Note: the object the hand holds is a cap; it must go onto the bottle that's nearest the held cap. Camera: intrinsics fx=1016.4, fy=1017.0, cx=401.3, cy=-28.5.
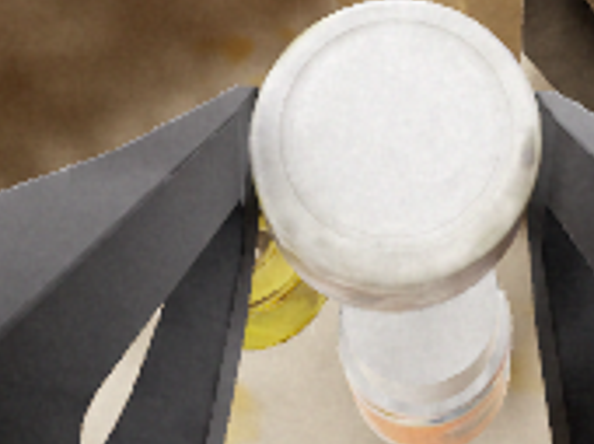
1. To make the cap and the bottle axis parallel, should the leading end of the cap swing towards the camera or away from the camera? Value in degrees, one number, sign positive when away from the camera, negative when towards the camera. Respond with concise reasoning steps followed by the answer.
Leading end at (394, 170)
10 mm back along its center line: (395, 140)
If it were straight, that would be at (387, 131)
The difference has a component of 9.9 px towards the camera
At about 8.4 px/mm, that's 9.9 / 8.4 = 1.2 mm
Its top leans asin(1.2 / 10) = 7° that way, so its leading end points away from the camera
So: -7
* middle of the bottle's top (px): (419, 298)
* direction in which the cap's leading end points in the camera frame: [-0.01, 0.49, 0.87]
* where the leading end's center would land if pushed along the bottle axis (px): (418, 292)
